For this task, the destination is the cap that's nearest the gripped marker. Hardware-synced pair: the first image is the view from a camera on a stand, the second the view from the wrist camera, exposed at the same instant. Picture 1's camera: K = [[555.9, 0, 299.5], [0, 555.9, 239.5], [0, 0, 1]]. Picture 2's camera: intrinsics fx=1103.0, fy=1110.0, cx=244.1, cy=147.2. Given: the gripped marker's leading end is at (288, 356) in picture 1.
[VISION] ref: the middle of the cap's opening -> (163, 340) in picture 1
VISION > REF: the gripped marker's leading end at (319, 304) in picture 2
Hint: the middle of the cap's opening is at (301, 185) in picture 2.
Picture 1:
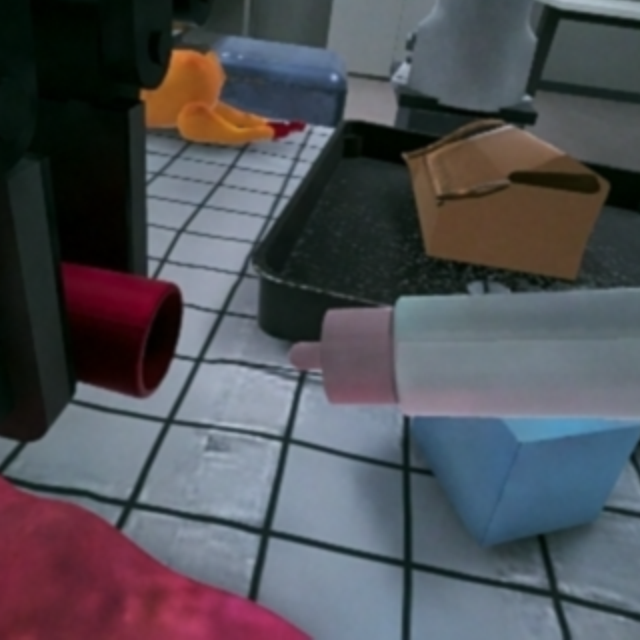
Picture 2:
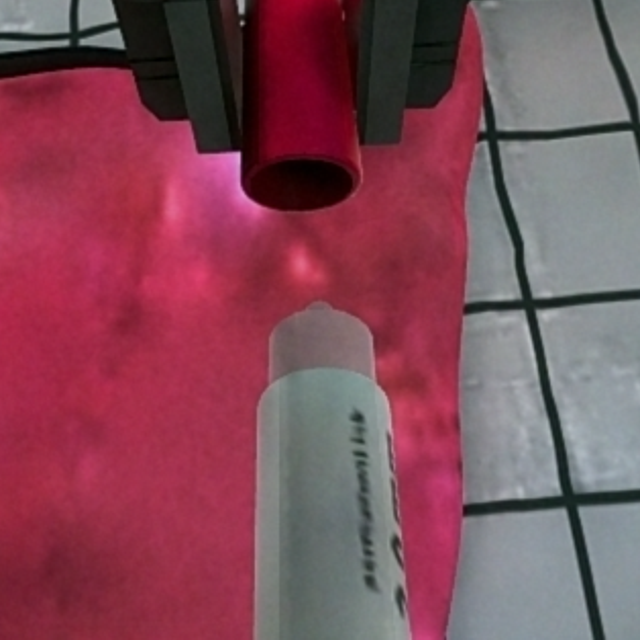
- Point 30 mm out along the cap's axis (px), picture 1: (375, 389)
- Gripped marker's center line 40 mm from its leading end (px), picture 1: (610, 352)
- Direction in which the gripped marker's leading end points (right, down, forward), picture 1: [-0.96, 0.07, 0.27]
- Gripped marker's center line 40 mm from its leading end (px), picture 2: (331, 617)
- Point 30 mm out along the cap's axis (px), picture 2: (311, 403)
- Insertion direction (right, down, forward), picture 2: [-0.02, -0.85, 0.52]
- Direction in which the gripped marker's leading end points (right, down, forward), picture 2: [0.02, -0.65, 0.76]
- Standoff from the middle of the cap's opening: 17.7 mm
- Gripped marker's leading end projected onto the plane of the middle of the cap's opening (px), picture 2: (312, 181)
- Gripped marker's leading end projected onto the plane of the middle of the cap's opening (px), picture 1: (167, 328)

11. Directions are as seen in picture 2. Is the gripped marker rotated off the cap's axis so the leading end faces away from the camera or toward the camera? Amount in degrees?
Away, 18°

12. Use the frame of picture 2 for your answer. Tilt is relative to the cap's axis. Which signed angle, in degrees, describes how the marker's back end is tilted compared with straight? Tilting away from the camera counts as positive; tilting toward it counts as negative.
-18°

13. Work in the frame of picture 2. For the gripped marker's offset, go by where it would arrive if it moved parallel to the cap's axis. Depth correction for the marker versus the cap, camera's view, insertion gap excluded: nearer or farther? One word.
farther

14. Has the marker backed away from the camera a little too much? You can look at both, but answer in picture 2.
No

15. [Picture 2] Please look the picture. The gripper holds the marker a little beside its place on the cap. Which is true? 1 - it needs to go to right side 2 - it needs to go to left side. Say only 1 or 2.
2

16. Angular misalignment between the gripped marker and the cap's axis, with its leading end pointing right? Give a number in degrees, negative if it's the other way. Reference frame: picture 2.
1

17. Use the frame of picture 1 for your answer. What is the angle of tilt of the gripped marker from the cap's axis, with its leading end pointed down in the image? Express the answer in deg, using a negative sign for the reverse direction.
12

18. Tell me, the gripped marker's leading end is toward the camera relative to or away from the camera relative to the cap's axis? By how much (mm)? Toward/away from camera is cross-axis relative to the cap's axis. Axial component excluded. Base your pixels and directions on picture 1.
Away, 0.5 mm
